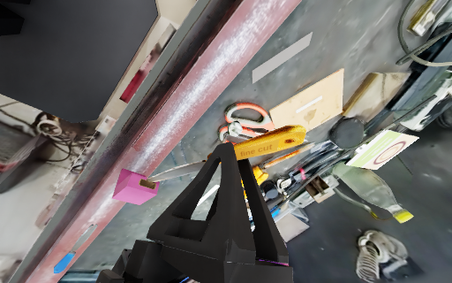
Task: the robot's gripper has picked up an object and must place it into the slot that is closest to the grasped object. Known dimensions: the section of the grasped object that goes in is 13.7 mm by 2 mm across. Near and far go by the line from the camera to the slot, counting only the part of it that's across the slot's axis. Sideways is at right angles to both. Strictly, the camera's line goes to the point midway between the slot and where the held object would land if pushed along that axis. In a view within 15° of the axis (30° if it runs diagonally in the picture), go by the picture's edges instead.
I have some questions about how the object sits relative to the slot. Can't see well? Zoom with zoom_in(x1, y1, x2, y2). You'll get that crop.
zoom_in(80, 130, 180, 230)
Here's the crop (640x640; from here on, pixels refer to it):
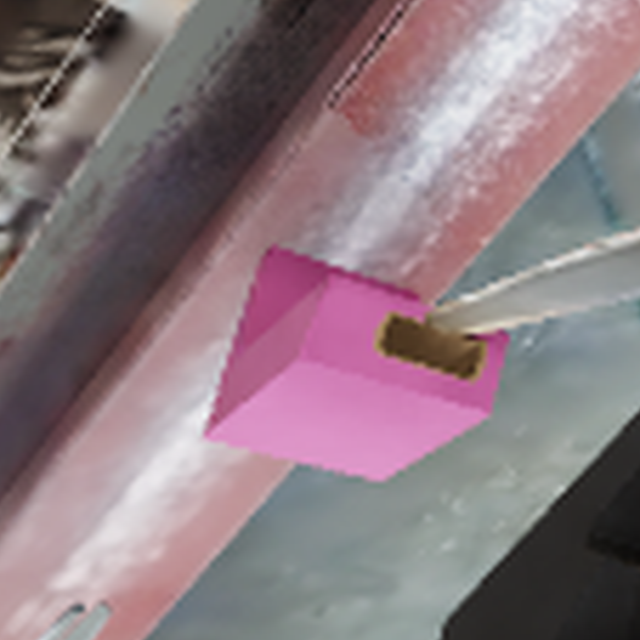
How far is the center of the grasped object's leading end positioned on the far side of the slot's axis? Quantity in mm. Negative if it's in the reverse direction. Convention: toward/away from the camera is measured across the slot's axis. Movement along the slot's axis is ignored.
1.6
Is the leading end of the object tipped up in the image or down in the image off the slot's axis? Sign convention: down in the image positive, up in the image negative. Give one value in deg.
-11
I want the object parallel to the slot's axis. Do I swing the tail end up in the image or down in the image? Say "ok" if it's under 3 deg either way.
Up
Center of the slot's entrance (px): (432, 347)
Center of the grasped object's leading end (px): (435, 325)
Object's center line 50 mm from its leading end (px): (590, 280)
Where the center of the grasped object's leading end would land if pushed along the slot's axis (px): (428, 329)
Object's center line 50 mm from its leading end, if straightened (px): (570, 226)
